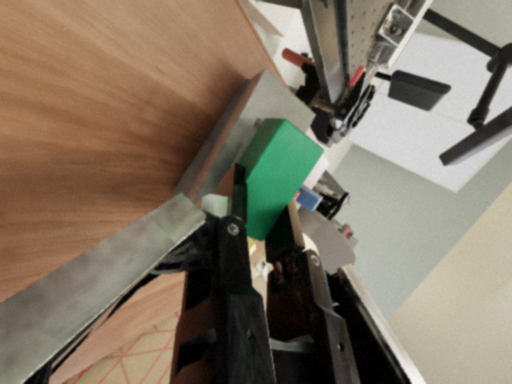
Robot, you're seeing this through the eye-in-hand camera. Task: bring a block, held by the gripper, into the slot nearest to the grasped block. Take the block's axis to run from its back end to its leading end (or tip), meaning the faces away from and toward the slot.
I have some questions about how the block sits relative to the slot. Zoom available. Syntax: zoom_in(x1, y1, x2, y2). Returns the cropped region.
zoom_in(140, 60, 340, 260)
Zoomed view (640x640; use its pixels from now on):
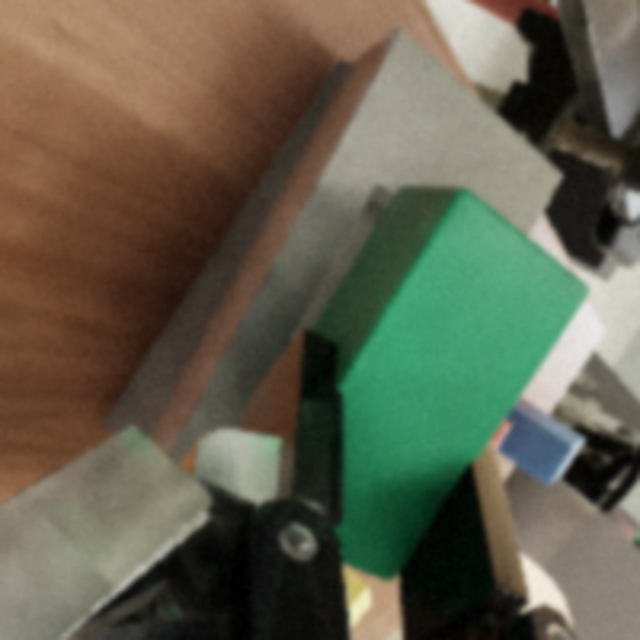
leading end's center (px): (374, 359)
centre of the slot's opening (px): (361, 353)
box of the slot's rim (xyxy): [228, 181, 484, 506]
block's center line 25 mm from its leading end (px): (417, 399)
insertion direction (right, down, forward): [-0.37, -0.25, 0.89]
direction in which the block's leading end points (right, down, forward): [-0.27, -0.35, 0.89]
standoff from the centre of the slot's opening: 7 mm
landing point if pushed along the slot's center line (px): (360, 353)
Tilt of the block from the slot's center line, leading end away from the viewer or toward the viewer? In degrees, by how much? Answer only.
away, 3.0 deg
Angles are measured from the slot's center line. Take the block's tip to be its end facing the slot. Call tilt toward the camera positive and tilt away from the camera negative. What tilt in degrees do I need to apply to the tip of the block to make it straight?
+3.0°
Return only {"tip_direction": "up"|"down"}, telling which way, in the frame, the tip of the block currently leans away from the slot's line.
{"tip_direction": "up"}
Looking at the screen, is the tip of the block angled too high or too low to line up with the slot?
Too high
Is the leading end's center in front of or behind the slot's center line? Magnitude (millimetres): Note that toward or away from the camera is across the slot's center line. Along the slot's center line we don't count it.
0 mm
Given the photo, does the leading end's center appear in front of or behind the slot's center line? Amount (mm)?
0 mm
